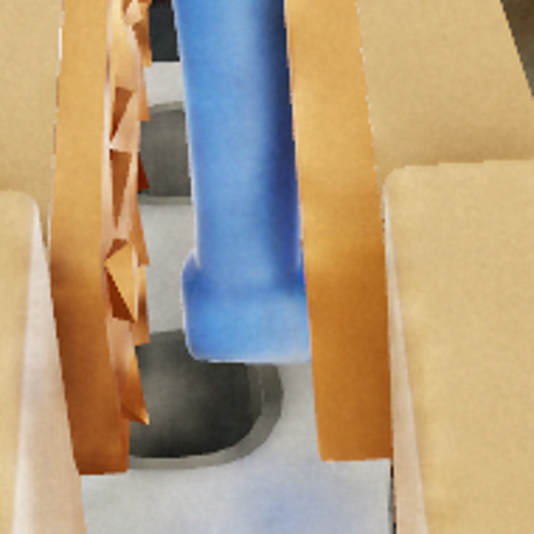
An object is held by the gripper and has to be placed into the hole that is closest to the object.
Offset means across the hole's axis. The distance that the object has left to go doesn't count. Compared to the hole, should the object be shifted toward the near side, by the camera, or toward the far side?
Toward the far side, 2 mm.
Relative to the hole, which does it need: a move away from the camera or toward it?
away
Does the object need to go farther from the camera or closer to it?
Farther from the camera, by 2 mm.
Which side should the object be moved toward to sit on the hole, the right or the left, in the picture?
left
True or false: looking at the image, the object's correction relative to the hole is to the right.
False
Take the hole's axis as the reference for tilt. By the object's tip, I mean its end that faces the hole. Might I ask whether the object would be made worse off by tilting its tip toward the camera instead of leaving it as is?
No
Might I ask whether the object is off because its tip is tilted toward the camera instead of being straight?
No
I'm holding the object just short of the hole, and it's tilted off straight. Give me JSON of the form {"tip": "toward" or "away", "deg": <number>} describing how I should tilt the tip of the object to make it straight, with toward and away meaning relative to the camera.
{"tip": "toward", "deg": 5}
